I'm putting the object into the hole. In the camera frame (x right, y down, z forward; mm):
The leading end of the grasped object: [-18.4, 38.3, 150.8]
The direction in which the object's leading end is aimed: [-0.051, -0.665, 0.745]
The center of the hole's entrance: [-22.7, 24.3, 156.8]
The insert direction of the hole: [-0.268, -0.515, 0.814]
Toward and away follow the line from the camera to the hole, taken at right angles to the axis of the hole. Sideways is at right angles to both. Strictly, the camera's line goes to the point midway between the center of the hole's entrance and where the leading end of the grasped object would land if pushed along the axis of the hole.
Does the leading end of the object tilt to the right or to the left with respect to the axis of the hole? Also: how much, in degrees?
13 degrees right
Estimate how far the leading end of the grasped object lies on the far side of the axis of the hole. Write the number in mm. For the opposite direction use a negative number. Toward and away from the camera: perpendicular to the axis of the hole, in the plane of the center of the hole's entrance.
8.6
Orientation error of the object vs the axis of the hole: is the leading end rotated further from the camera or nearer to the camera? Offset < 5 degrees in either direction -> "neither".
Nearer
